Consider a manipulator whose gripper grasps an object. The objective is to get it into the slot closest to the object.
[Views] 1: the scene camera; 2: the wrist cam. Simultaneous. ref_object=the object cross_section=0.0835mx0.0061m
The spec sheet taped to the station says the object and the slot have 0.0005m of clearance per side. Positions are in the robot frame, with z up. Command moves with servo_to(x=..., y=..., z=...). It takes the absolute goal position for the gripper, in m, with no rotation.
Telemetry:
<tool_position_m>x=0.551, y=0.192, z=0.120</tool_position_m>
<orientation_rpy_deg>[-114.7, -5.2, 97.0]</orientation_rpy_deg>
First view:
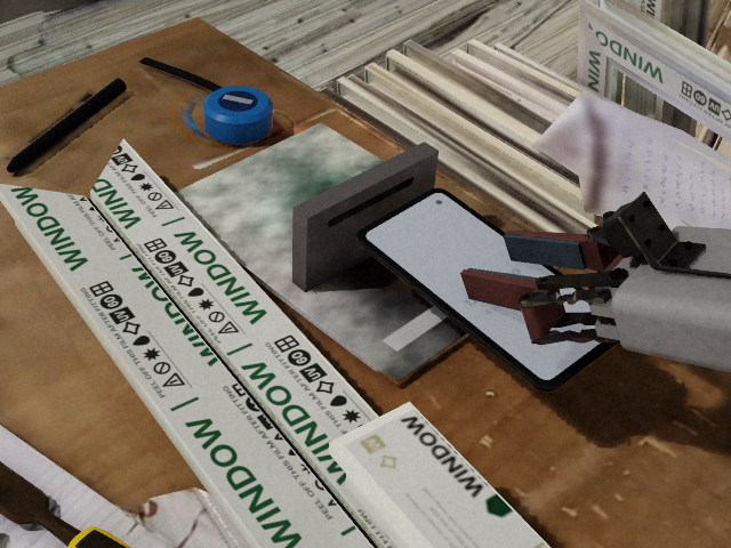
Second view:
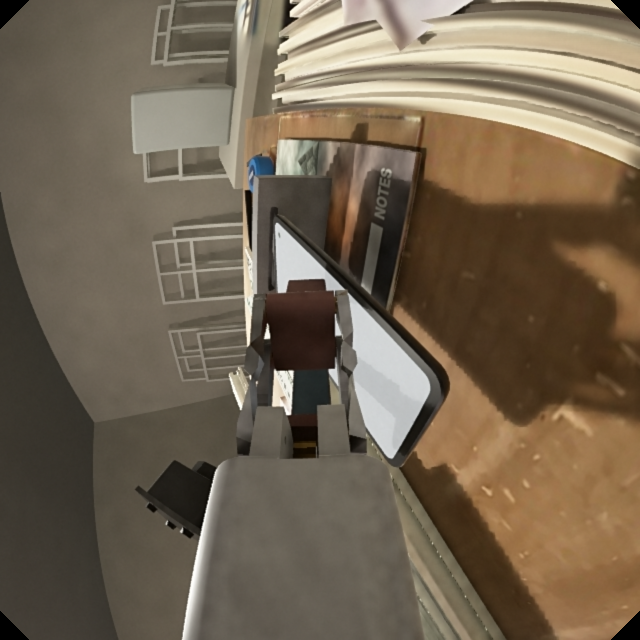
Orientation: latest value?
[-114.7, -5.2, 97.0]
